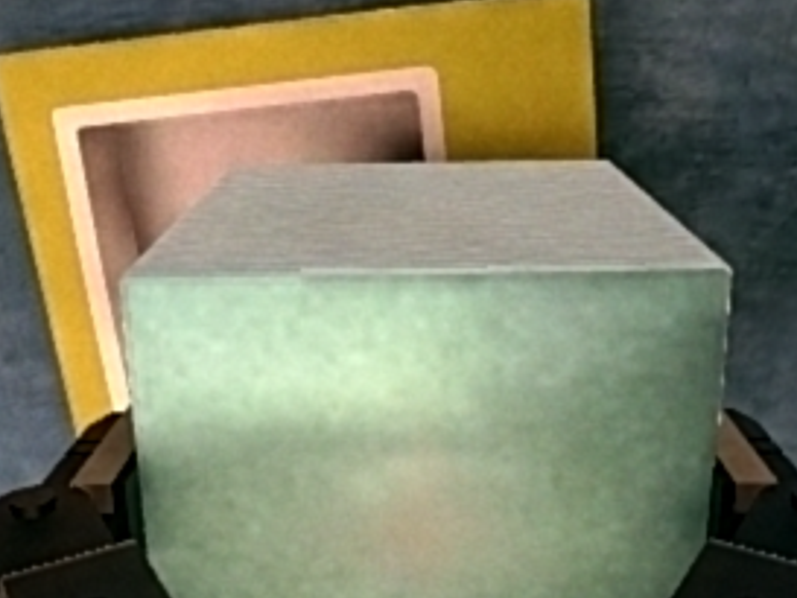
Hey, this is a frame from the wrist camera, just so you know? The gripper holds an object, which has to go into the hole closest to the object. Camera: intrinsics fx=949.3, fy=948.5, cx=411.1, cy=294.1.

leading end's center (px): (419, 344)
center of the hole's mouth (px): (270, 277)
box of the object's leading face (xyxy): [225, 158, 610, 509]
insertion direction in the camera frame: [0.00, -0.30, 0.95]
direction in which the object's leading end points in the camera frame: [0.01, -0.29, 0.96]
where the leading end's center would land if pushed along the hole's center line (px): (418, 304)
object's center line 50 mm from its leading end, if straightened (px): (421, 464)

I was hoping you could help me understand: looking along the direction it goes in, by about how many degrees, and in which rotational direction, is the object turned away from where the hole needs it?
5° clockwise

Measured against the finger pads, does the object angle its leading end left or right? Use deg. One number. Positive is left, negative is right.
0
